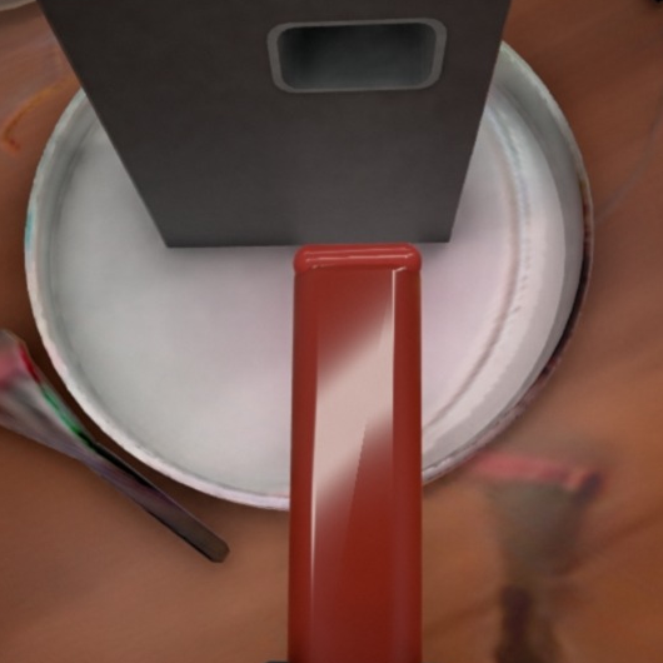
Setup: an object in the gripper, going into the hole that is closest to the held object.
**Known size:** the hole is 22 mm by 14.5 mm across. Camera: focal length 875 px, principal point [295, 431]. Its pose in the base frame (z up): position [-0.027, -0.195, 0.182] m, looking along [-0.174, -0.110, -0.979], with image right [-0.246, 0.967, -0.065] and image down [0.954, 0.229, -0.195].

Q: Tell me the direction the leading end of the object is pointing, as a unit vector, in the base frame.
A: [-0.97, -0.23, 0.05]

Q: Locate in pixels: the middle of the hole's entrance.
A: [356, 57]

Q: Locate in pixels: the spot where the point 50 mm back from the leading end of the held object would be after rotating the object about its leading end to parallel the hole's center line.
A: [359, 619]

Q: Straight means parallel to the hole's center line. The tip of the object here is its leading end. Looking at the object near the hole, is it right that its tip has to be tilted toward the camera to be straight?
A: No

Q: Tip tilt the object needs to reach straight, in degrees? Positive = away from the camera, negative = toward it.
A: +3°

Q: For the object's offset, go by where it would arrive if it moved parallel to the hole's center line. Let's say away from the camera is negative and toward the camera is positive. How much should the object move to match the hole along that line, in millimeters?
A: +2.4 mm

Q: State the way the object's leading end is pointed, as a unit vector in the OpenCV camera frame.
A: [0.02, -0.99, 0.14]

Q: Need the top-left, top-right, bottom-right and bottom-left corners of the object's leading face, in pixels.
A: [293, 240], [421, 238], [417, 262], [299, 263]

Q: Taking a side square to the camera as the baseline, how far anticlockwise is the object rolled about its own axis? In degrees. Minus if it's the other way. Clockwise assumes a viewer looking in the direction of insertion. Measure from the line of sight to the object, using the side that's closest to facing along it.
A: +1

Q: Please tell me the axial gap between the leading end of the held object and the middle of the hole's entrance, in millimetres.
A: 28.4 mm

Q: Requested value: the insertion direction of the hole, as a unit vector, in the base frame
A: [-0.97, -0.24, 0.00]

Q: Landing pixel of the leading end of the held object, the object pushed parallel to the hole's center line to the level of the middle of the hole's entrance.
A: [356, 68]

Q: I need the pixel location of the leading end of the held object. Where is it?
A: [357, 251]

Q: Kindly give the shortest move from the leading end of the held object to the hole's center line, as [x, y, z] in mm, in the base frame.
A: [0.0, 0.0, 2.4]

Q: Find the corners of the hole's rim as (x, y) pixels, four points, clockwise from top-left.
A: [274, 27], [438, 21], [429, 85], [283, 89]

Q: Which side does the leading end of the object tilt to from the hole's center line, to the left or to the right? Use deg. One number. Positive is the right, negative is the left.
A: +1
